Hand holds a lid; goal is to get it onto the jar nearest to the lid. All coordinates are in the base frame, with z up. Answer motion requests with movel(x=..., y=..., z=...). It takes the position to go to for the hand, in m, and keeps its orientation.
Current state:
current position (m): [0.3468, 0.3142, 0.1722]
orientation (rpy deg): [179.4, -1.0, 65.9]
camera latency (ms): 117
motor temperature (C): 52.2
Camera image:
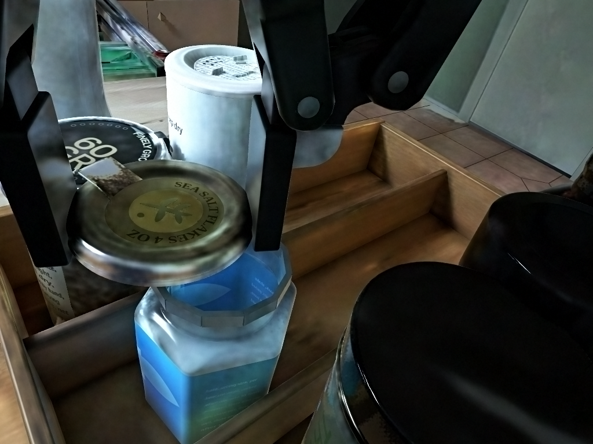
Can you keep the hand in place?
movel(x=0.3468, y=0.3142, z=0.1722)
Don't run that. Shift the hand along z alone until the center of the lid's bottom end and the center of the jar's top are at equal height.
movel(x=0.3468, y=0.3142, z=0.1591)
